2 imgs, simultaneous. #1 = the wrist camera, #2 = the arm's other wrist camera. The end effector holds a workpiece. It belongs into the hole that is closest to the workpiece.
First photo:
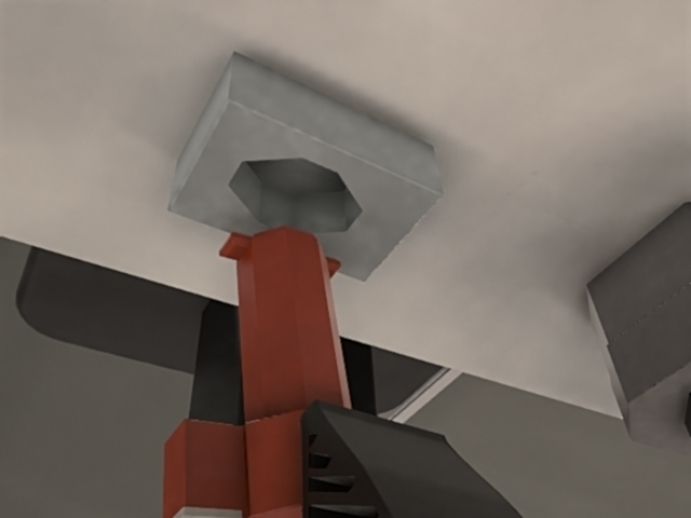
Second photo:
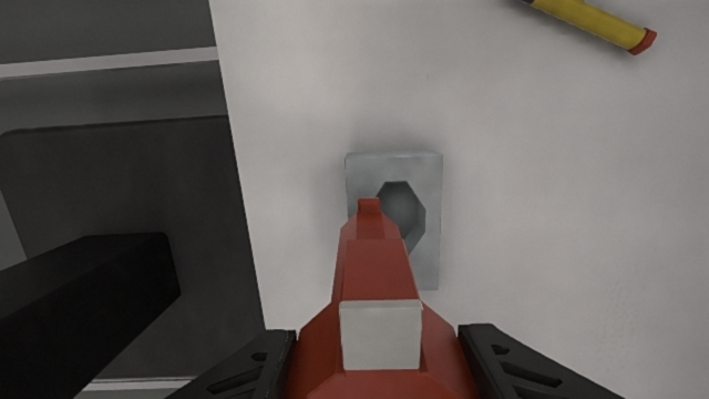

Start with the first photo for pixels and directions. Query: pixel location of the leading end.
[281, 251]
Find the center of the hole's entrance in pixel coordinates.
[297, 198]
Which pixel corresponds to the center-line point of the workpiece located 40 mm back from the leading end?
[297, 400]
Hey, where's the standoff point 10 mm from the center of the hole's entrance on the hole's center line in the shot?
[296, 227]
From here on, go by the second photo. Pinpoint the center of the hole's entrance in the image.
[395, 221]
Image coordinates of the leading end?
[369, 233]
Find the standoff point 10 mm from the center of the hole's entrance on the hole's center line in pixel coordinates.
[399, 231]
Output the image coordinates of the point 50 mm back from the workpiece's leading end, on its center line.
[376, 350]
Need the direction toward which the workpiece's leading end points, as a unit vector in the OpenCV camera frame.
[0.02, -0.37, 0.93]
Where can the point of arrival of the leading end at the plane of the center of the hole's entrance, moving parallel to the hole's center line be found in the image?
[368, 225]
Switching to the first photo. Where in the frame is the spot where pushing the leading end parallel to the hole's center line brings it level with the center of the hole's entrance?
[281, 227]
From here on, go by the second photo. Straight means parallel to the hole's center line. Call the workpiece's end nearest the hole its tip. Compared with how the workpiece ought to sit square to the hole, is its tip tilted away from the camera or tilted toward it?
Toward it
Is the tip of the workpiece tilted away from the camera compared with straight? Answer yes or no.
no
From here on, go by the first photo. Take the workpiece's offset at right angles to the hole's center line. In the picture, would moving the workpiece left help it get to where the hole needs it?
No
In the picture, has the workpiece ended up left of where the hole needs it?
Yes
